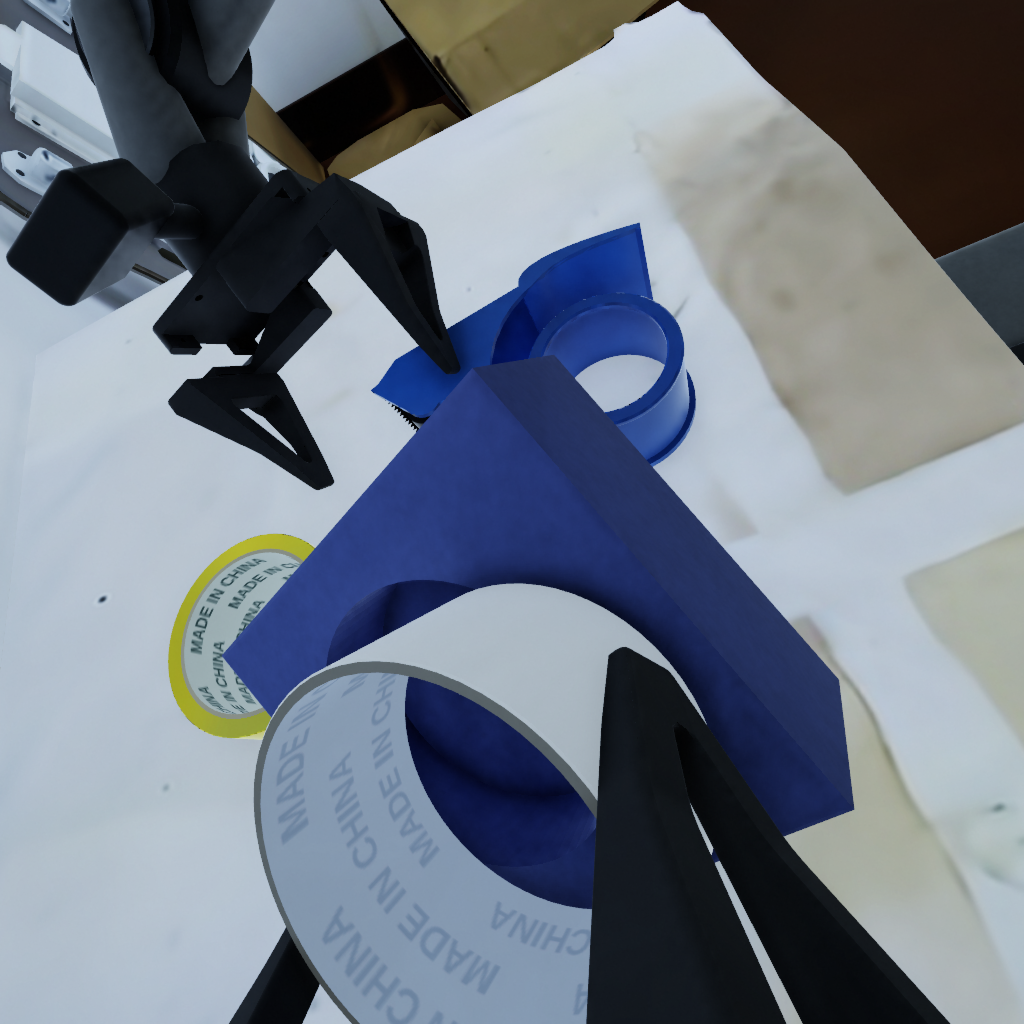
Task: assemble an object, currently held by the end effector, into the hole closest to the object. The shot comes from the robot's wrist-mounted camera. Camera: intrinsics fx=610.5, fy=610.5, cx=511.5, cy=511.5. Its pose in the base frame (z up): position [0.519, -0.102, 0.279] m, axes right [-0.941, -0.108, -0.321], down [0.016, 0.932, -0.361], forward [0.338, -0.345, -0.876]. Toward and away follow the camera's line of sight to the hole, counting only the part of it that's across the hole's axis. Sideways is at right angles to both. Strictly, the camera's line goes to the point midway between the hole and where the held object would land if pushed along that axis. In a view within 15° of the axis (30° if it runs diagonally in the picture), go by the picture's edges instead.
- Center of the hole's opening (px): (455, 730)
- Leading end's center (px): (538, 753)
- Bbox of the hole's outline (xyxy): [326, 581, 612, 865]
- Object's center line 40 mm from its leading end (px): (440, 871)
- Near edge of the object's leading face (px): (635, 628)
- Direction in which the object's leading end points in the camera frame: [0.46, -0.16, 0.87]
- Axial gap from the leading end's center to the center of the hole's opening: 0.57 cm
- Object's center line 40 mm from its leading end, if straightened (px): (453, 898)
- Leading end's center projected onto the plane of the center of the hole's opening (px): (547, 738)

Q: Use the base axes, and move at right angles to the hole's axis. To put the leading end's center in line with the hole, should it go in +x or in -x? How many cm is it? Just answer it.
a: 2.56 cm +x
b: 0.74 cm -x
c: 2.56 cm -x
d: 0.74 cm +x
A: a

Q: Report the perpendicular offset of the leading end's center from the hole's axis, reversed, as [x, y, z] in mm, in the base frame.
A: [25.6, 0.5, -3.3]

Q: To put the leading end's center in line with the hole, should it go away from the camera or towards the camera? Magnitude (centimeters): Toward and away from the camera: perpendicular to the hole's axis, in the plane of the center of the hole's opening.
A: Away, 1.69 cm

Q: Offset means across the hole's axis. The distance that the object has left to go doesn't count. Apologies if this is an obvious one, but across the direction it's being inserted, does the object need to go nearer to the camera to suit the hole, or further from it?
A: further

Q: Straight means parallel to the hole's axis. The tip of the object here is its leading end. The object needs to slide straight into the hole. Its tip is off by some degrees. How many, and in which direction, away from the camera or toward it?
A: 3.9 degrees, away from the camera.

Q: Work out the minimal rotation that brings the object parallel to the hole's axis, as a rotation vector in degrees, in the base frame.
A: [-7, -2, 2]
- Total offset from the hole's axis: 2.58 cm
